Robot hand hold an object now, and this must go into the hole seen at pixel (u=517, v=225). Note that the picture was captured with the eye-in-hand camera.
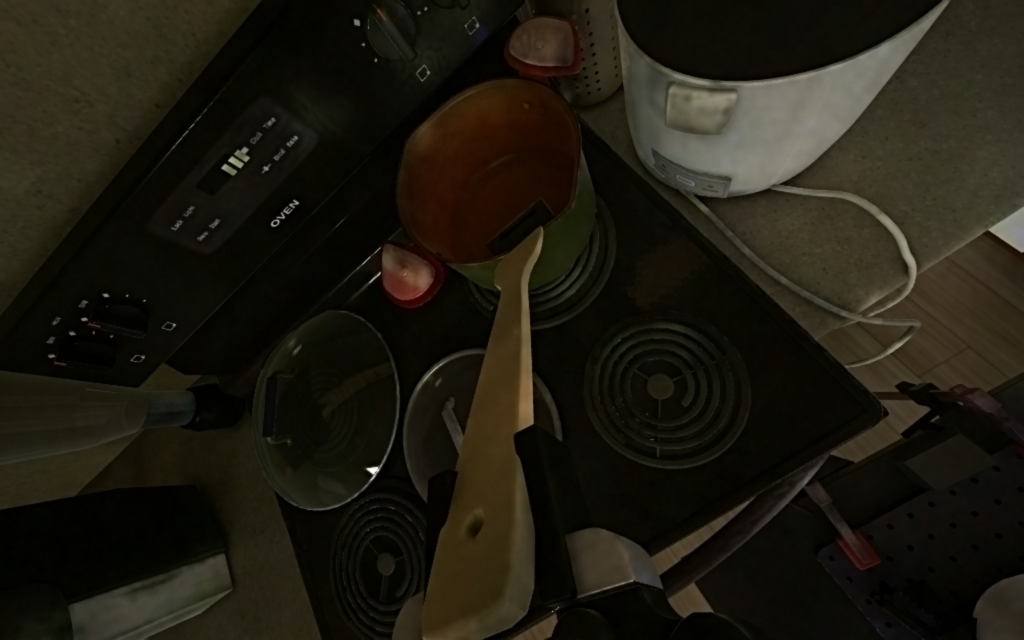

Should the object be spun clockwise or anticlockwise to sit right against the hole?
clockwise
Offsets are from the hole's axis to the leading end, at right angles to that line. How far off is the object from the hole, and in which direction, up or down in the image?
4 mm down
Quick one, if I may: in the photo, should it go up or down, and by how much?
Up, 4 mm
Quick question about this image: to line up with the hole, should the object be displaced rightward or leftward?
It should be displaced leftward.
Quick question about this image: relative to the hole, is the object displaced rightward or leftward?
It's displaced rightward.
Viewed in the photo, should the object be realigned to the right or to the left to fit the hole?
Left
